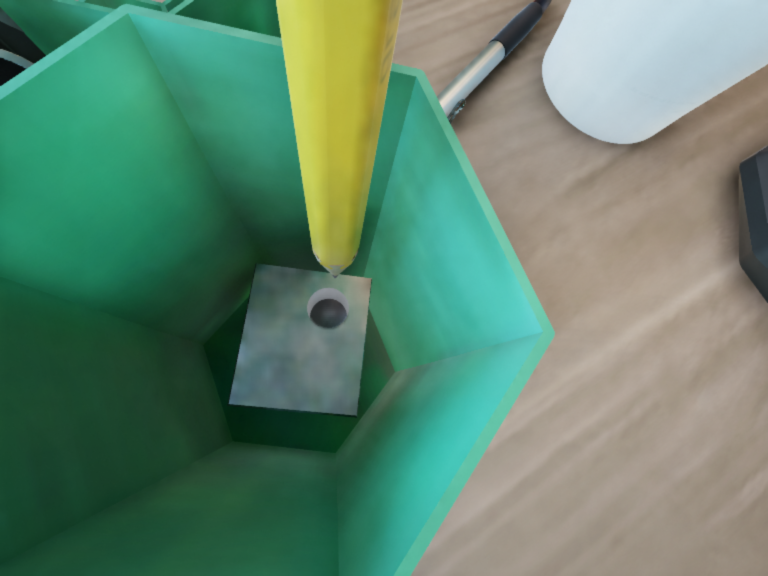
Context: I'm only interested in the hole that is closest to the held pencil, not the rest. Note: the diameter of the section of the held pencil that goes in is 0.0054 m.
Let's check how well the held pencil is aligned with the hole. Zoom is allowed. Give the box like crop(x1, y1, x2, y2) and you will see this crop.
crop(250, 200, 410, 360)
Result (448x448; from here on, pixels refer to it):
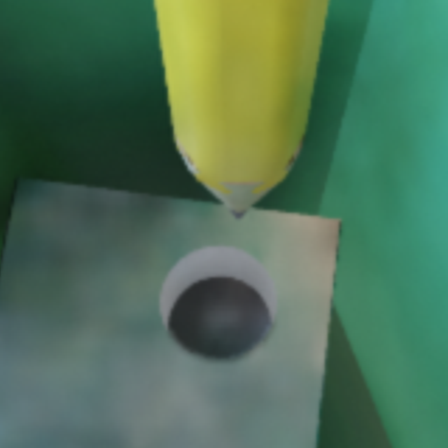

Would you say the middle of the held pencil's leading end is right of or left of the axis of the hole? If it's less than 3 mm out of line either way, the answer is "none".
none

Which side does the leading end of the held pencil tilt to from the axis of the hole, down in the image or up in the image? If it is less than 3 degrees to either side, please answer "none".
none

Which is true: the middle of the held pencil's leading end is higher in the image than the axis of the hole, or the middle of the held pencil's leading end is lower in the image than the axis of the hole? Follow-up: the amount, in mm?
3.8 mm higher

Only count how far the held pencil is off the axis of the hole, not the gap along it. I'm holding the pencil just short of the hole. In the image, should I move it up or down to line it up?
down
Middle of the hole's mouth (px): (218, 301)
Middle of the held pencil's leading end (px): (238, 215)
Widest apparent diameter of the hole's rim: 117 px
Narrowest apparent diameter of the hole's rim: 113 px
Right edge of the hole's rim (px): (277, 303)
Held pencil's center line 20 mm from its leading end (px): (240, 106)
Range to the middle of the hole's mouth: 8.7 cm
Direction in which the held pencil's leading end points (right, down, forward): [-0.13, 0.27, 0.95]
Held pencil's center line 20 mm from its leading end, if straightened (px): (242, 111)
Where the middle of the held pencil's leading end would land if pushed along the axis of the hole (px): (237, 257)
